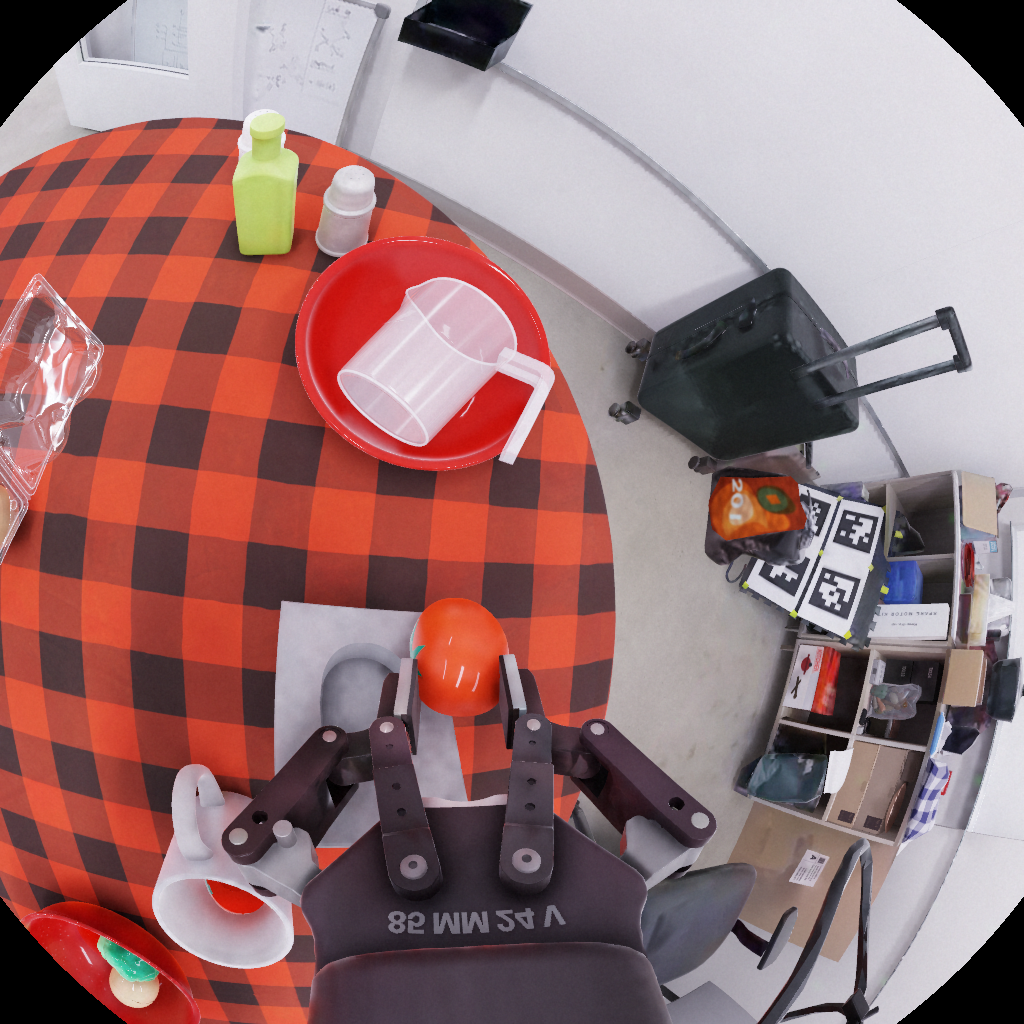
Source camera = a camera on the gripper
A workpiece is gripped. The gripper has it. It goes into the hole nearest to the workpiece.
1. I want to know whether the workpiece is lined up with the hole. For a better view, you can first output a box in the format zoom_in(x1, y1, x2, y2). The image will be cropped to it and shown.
zoom_in(290, 560, 640, 910)
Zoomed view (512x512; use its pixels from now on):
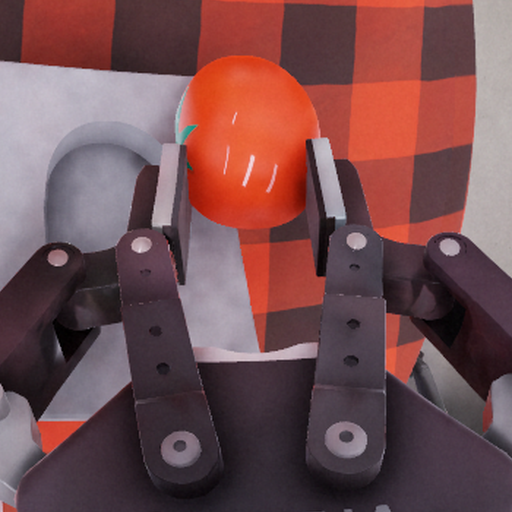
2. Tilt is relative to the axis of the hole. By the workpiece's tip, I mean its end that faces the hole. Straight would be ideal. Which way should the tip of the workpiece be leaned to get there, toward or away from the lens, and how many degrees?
Away from the lens, 9°
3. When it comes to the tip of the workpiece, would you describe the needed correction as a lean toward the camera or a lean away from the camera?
Away
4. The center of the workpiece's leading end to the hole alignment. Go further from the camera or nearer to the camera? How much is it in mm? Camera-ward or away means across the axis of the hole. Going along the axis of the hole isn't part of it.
Nearer, 31.3 mm
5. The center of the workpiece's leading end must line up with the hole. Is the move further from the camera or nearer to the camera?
Nearer
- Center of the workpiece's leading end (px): [245, 149]
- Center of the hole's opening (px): [117, 208]
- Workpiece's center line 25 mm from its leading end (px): [259, 95]
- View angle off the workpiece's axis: 40°
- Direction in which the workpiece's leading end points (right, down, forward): [-0.24, 0.84, 0.49]
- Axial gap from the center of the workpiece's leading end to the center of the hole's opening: 19.5 mm
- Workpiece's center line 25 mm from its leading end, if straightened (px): [271, 111]
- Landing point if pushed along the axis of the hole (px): [228, 173]
